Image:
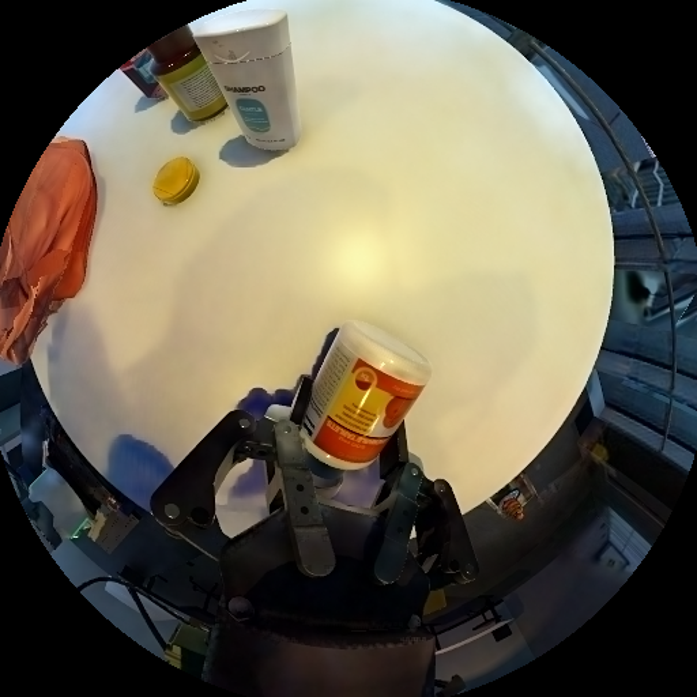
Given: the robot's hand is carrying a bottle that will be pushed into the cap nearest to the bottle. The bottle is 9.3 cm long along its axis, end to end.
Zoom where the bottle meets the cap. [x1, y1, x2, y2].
[220, 320, 480, 580]
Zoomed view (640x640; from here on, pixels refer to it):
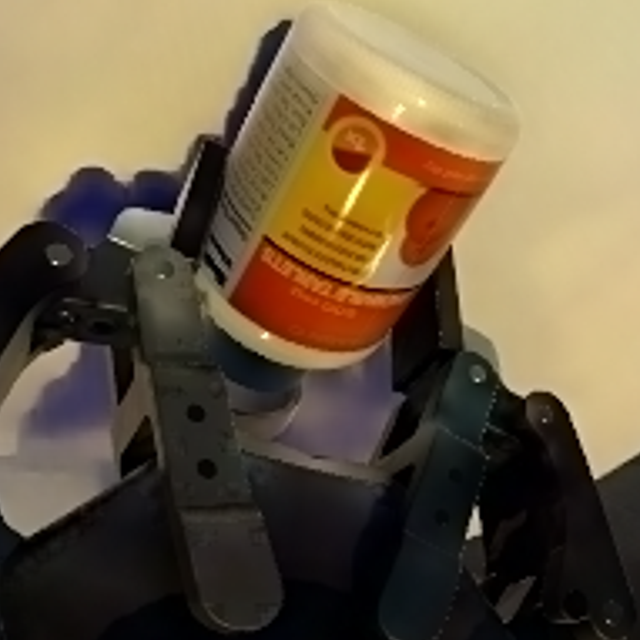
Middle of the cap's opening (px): (241, 371)
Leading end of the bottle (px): (251, 344)
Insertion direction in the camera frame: [-0.34, 0.93, 0.15]
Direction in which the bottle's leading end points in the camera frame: [-0.44, 0.86, 0.26]
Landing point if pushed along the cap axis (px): (233, 389)
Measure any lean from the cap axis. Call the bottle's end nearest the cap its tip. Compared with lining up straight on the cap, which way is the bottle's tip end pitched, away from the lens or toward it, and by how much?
Away from the lens, 6°
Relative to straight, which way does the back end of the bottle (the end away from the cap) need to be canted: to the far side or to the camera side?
Far side
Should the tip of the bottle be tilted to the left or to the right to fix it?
The tip should be tilted to the right.
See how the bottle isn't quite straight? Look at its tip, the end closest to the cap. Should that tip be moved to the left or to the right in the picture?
Right
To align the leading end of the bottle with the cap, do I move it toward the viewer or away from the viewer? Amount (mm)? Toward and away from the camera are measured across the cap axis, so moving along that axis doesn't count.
9.7 mm away
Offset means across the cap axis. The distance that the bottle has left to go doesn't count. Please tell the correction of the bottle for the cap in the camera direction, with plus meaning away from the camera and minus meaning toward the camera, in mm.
+9.7 mm
